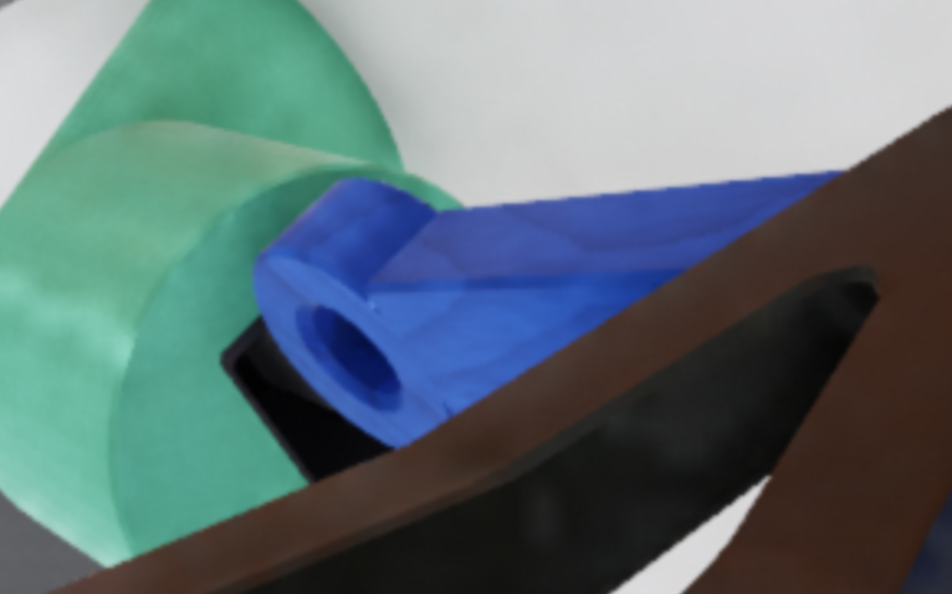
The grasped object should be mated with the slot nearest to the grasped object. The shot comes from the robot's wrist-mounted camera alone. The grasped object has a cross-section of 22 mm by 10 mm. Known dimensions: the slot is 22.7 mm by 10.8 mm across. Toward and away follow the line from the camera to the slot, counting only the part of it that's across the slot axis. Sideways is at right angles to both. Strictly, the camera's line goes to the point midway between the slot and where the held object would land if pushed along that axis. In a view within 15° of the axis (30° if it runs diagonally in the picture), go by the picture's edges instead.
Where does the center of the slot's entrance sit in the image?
(337, 413)
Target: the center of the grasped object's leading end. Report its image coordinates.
(322, 318)
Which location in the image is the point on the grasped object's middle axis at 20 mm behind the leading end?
(450, 316)
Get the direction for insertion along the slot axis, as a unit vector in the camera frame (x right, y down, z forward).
[-0.52, -0.14, 0.84]
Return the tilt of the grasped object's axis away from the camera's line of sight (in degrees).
29.8
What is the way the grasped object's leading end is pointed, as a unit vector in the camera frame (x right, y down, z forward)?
[-0.48, 0.06, 0.87]
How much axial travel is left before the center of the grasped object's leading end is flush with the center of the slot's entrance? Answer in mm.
4.0 mm
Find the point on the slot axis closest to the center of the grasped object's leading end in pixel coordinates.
(361, 423)
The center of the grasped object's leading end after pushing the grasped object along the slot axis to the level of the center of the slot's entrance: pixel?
(298, 309)
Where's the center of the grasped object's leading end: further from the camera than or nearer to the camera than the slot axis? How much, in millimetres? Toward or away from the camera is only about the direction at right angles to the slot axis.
8.0 mm nearer
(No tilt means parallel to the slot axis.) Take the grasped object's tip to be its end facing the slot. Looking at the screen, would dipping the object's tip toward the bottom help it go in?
No
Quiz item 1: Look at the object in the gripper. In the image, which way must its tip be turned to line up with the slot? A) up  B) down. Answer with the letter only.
A
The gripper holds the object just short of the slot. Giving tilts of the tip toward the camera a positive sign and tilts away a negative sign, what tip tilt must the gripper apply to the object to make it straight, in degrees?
+6.7°
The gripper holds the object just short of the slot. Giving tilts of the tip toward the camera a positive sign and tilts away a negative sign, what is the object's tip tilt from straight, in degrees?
-6.7°
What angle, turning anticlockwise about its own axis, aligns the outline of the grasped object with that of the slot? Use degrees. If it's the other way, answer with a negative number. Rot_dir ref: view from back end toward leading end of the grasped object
3.0
